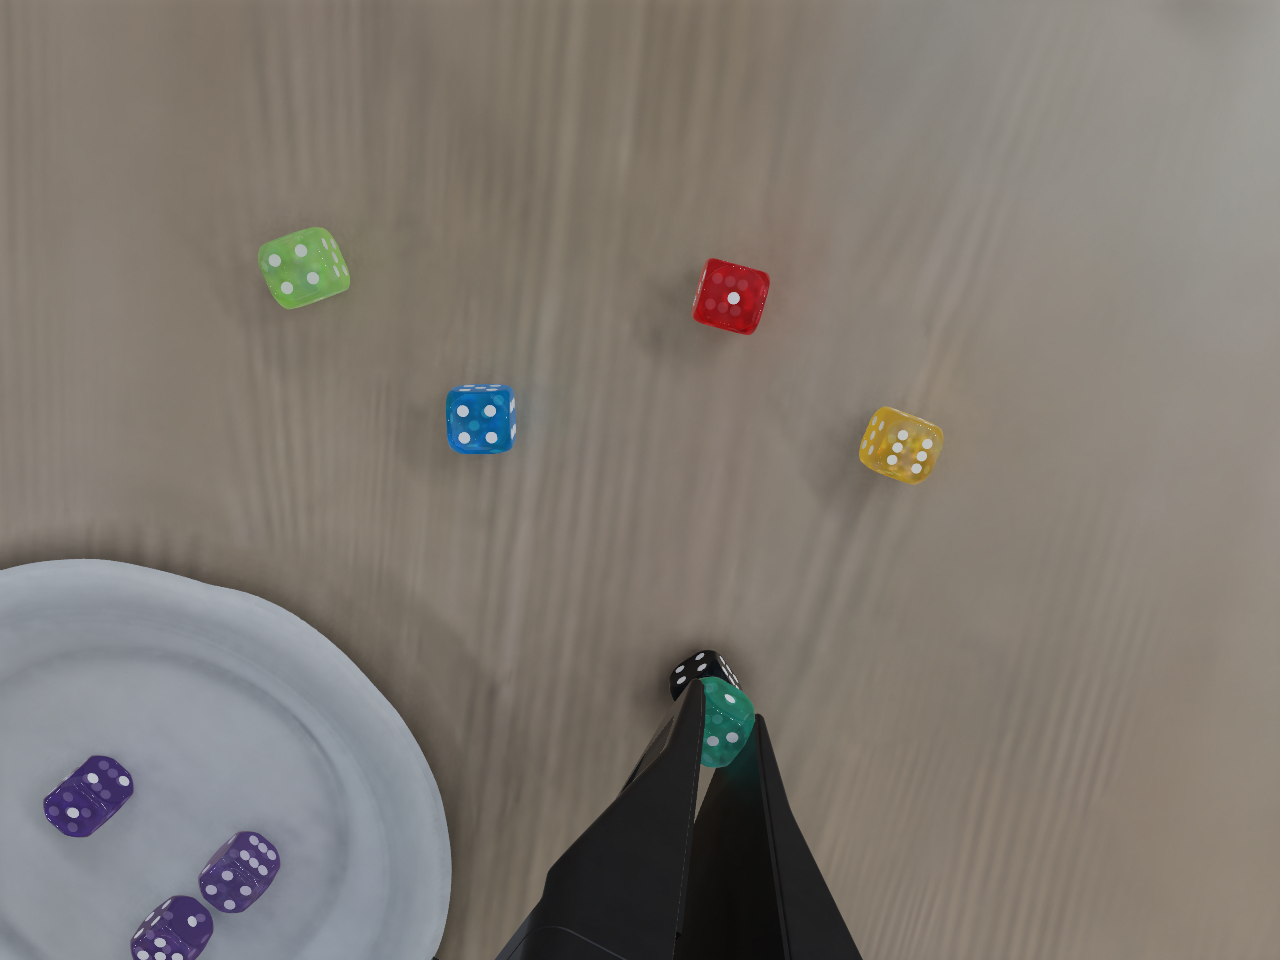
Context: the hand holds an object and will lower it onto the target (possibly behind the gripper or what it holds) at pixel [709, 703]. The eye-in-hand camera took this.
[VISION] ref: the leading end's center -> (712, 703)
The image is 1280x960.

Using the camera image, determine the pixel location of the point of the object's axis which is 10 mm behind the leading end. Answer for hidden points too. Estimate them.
(712, 729)

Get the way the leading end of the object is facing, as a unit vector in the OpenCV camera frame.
[0.07, -0.34, 0.94]

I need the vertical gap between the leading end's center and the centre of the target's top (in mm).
9 mm

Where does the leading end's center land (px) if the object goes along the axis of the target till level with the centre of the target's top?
(709, 684)

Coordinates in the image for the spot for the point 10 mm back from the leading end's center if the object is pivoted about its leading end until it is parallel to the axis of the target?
(717, 726)

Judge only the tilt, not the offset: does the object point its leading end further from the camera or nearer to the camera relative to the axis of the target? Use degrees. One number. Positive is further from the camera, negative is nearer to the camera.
-4

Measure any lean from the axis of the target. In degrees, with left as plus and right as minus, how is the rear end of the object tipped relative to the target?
+6°

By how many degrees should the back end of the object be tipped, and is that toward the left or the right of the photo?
6°, toward the right.

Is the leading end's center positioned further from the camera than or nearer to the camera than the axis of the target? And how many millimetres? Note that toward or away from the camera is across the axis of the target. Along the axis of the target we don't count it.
Nearer, 5 mm

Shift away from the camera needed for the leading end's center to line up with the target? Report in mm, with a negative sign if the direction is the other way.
5
